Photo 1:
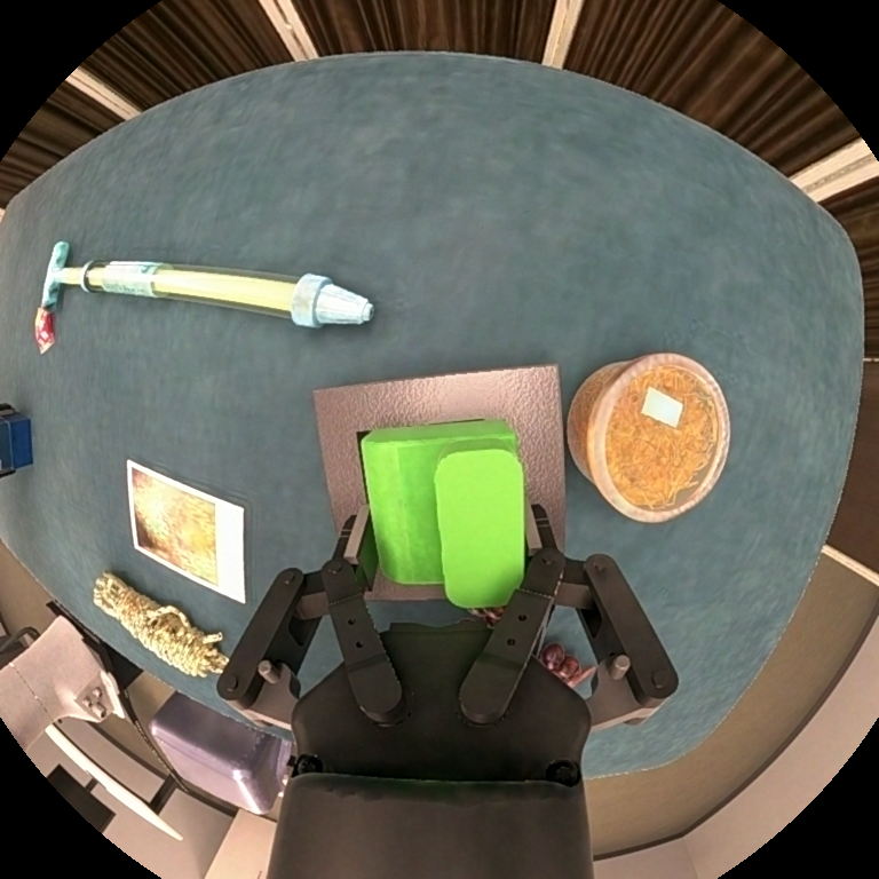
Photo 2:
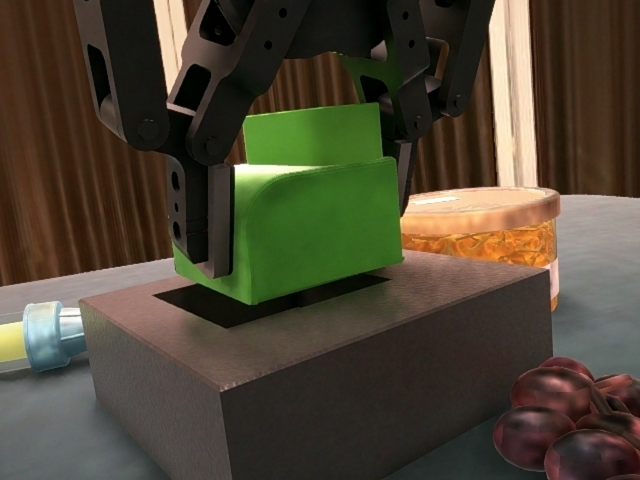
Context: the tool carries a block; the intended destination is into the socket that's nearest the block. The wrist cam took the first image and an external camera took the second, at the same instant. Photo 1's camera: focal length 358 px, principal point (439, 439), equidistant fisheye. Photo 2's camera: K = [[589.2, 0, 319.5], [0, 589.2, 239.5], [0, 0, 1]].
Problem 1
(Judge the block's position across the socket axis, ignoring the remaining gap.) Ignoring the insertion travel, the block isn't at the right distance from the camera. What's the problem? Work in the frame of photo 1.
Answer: It's too close to the camera.

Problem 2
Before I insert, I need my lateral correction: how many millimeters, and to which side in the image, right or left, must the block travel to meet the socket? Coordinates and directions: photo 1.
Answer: 8.6 mm, left

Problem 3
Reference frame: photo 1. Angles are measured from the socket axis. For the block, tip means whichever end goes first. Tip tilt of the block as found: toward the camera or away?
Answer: As found, the tip is tilted 2° toward the camera.
